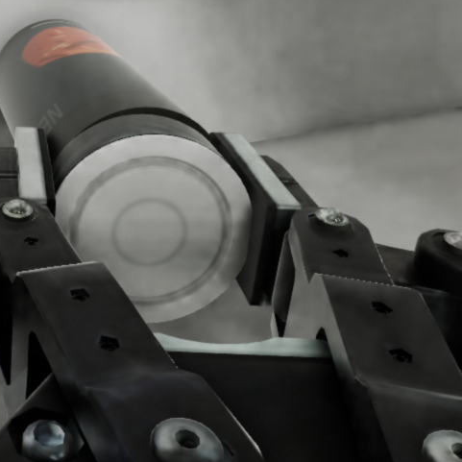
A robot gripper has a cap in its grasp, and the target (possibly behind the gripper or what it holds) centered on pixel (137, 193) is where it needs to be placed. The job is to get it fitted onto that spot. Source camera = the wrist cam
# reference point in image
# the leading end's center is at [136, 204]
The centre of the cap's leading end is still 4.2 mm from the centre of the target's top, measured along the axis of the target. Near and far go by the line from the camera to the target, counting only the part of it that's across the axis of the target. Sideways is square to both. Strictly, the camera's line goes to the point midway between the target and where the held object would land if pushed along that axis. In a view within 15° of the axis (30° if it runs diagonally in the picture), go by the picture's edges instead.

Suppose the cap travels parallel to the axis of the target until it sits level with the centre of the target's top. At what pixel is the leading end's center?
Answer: [129, 195]

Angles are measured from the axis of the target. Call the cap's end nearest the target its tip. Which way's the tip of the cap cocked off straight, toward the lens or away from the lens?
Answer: Away

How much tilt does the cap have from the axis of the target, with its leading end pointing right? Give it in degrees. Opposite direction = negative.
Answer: 4.6

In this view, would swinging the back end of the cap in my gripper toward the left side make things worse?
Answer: Yes

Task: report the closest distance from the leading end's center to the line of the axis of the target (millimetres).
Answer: 1.7
